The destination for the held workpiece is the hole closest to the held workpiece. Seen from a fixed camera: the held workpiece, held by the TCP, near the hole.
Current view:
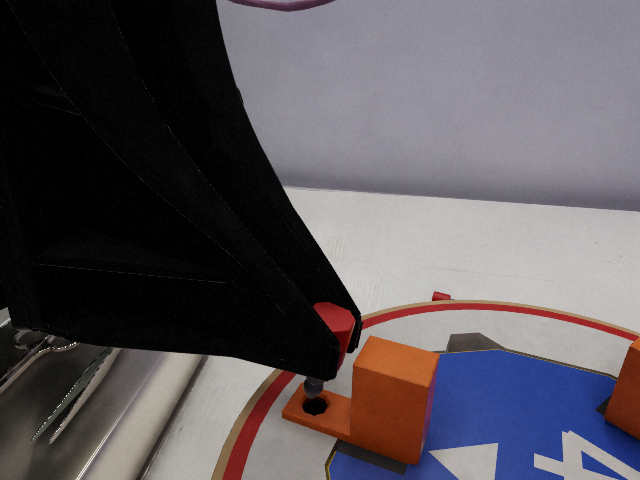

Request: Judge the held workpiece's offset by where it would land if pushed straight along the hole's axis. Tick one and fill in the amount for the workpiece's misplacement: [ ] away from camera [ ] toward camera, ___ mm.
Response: Toward camera, 1.8 mm
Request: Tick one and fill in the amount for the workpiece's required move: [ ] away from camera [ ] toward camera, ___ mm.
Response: Away from camera, 1.8 mm
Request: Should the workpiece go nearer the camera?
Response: No
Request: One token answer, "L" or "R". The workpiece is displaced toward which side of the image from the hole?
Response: L
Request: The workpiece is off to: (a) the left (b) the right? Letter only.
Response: a
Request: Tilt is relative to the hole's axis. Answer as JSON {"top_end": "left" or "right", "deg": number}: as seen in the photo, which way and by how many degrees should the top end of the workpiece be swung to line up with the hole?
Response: {"top_end": "left", "deg": 11}
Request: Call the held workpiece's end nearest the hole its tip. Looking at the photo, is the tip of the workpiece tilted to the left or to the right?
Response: To the left.
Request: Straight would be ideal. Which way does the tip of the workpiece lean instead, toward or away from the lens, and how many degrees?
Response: Away from the lens, 5°
